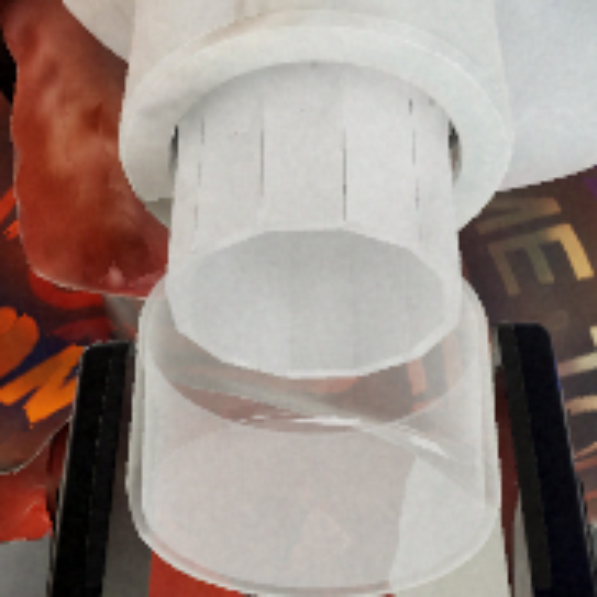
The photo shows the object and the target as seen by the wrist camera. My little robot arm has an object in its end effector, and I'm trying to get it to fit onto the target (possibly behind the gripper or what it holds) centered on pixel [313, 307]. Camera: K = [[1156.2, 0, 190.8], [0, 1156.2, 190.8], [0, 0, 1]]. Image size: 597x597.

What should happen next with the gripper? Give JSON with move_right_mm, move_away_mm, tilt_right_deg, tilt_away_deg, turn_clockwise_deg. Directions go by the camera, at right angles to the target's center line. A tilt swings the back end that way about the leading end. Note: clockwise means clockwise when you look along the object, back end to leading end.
{"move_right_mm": 0.4, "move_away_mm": -0.3, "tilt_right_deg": -1, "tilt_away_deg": 6, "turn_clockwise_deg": 0}
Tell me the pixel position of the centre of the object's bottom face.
(310, 341)
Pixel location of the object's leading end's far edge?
(310, 436)
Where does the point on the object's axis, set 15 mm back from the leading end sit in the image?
(311, 439)
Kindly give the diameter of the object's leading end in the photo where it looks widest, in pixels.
348
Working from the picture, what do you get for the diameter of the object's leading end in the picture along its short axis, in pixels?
212
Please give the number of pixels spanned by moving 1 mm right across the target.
7.4
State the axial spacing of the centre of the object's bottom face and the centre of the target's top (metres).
0.0052
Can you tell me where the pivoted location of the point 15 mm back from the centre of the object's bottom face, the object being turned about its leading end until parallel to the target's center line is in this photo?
(310, 445)
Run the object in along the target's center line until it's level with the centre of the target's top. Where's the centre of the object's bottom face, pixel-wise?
(310, 308)
